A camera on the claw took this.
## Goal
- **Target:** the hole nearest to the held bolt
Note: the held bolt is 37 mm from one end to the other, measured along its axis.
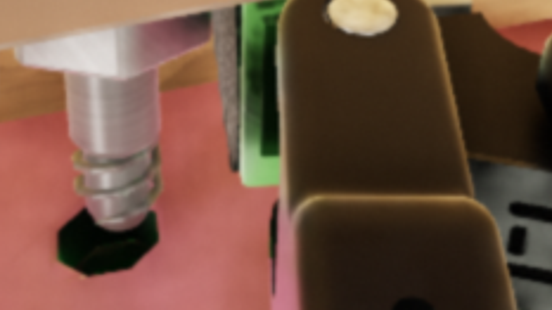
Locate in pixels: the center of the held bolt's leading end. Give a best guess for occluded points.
[120, 218]
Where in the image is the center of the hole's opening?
[106, 231]
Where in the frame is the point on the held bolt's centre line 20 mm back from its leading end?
[110, 58]
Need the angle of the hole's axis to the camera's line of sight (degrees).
48°
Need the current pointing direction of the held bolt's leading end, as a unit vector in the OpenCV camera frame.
[0.03, 0.93, 0.36]
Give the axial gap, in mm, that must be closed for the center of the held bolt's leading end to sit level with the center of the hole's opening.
1.9 mm
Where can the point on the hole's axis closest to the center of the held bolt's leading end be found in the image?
[103, 218]
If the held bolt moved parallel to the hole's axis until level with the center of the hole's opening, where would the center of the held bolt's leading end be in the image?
[123, 230]
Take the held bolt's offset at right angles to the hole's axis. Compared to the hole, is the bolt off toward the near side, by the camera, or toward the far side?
Toward the near side, 0.7 mm.
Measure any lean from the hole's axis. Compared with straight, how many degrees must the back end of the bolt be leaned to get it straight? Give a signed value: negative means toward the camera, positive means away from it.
-6°
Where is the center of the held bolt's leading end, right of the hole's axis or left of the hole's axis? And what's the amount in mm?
Right, 1.9 mm
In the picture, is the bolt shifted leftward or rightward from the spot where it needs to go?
It's shifted rightward.
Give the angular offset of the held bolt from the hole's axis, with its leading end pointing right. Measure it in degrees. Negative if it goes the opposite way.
-9
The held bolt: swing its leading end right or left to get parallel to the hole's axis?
Right
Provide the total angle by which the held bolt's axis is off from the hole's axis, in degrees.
10°
